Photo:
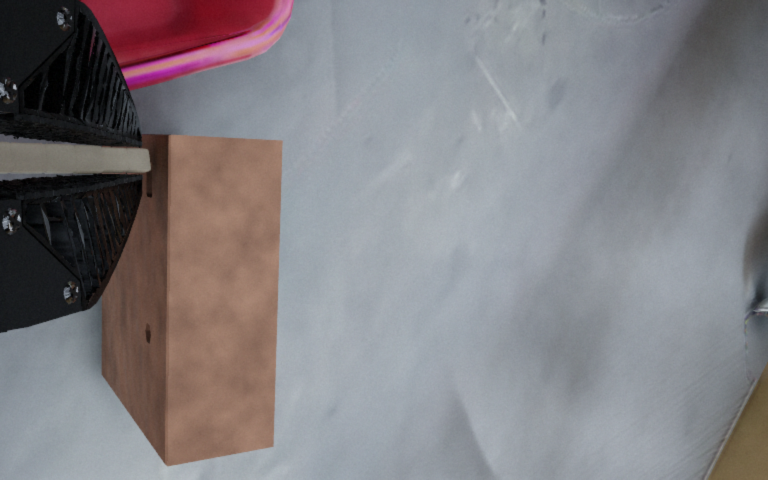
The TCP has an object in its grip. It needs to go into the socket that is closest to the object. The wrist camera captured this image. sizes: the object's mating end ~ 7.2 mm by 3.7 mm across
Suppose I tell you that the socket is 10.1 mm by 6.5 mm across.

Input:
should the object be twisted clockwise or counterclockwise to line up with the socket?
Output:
clockwise

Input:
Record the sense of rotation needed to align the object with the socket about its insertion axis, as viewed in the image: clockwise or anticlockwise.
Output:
clockwise

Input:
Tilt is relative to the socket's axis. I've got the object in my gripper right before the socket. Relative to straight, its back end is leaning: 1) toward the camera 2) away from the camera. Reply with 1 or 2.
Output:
1

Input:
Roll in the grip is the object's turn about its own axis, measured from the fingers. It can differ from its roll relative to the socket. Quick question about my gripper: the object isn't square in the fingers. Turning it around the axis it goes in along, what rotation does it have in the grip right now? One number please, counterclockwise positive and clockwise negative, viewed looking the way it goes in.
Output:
12°

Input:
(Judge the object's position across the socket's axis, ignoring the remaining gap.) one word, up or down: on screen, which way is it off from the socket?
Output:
up

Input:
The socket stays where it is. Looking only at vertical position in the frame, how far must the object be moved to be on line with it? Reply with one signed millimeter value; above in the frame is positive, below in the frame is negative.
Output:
-5 mm

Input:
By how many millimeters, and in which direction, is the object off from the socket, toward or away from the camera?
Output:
3 mm toward the camera

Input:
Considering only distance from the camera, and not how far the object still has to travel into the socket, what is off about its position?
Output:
It is too close to the camera
